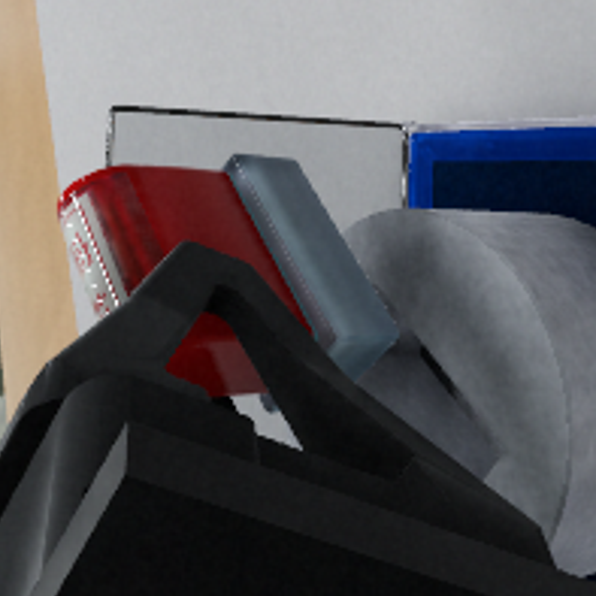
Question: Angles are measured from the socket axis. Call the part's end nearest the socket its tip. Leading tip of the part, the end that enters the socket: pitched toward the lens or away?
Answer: Away
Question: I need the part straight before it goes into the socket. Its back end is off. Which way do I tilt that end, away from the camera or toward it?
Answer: Away from the camera.
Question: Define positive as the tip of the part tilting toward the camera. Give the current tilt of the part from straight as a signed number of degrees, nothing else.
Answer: -3
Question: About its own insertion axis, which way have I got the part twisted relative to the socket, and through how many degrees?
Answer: Clockwise, through 8 degrees.
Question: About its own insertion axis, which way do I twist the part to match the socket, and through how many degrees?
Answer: Counterclockwise, through 8 degrees.
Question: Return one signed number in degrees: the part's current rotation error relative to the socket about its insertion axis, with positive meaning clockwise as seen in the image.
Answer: 8
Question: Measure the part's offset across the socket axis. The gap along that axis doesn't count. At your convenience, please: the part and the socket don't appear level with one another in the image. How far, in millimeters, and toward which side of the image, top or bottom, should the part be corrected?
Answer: Toward the bottom, 25.8 mm
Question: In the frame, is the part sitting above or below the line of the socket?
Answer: Above
